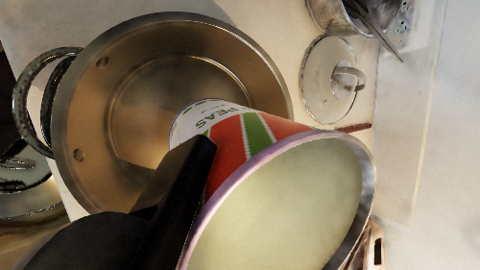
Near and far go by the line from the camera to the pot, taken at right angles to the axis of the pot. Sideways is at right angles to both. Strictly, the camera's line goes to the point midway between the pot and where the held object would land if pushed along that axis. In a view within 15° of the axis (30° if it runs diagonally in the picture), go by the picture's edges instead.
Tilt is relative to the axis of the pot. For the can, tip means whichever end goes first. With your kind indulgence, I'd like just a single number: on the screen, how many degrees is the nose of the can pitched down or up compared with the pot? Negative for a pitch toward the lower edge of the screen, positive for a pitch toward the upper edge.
+7°
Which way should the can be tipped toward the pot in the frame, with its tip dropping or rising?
dropping
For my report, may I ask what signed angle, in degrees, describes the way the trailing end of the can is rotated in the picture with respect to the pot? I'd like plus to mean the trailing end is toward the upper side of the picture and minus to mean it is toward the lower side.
-7°
